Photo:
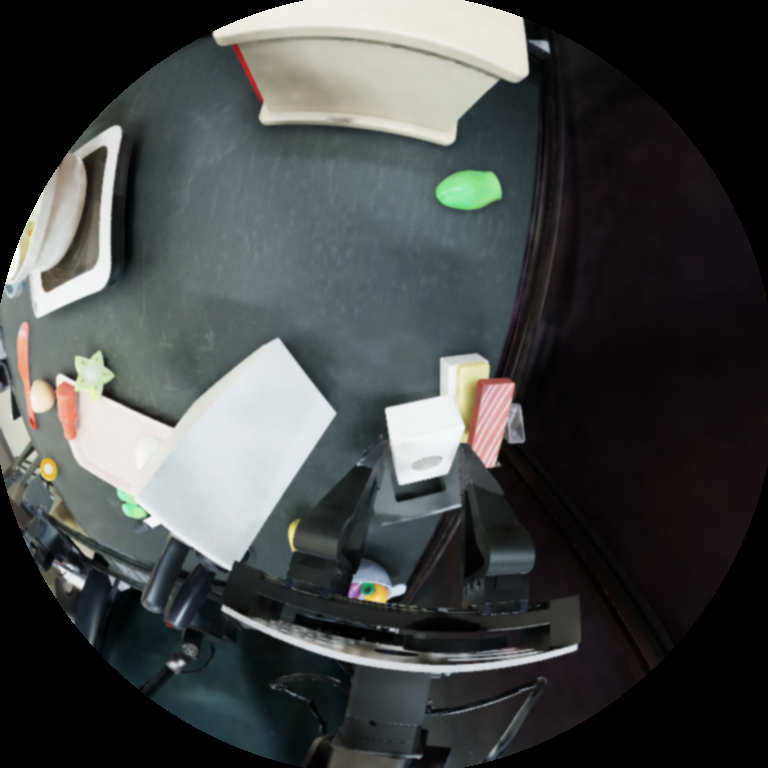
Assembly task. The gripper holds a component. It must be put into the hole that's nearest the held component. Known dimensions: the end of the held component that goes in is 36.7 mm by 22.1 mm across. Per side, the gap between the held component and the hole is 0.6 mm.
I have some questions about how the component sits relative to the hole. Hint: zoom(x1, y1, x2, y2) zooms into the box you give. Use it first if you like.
zoom(360, 410, 480, 530)
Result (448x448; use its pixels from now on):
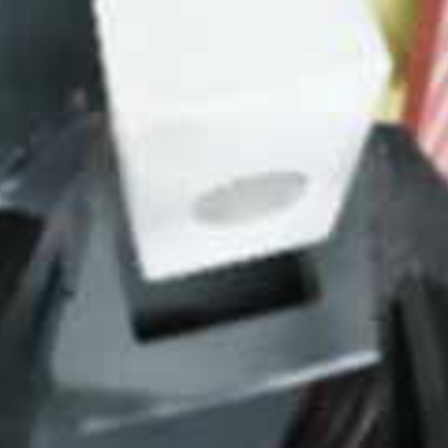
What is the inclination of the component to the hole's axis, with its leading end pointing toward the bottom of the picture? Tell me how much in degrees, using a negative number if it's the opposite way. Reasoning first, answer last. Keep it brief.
Leading end at (225, 210)
50 mm back along its center line: (236, 96)
If it were straight, that would be at (256, 120)
The difference has a component of 25.3 px toward the top of the picture
At about 6.19 px/mm, that's 25.3 / 6.19 = 4.1 mm
Its back end leans asin(4.1 / 50) = 5° that way, so its leading end points toward the bottom of the picture
So: 5
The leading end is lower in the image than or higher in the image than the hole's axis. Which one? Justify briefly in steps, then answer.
Leading end at (225, 210), hole at (217, 267)
Gap along the axis ≈ 6.9 mm
Pushed straight in, it lands at (222, 219)
Its miss has a component of 47.5 px toward the top of the picture
Scale that way ≈ 4.81 px/mm
Offset = 47.5 / 4.81 = 9.9 mm
So: higher
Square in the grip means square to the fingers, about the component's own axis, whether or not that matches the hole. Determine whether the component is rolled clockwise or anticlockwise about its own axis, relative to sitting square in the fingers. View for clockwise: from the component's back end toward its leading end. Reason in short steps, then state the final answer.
Across its leading end, its midline runs from (132, 231) to (315, 188)
Square in the fingers, that would run from (131, 203) to (319, 216)
So it's rolled about 18° anticlockwise
So: anticlockwise
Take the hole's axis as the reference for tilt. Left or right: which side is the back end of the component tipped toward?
Left
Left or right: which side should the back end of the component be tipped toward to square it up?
Right
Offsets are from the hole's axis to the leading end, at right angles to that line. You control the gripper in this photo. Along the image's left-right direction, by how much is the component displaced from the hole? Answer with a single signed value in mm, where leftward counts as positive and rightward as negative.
-1.4 mm
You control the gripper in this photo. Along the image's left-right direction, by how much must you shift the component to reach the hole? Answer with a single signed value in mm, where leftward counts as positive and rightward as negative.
+1.4 mm
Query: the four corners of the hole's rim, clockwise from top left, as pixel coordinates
(110, 233), (292, 191), (324, 299), (135, 344)
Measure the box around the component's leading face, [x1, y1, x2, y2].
[121, 139, 331, 284]
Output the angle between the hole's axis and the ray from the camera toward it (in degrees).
13
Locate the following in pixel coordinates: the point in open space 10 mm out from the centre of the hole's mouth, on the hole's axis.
(221, 256)
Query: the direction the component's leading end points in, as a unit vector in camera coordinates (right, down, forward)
[0.08, 0.61, 0.79]
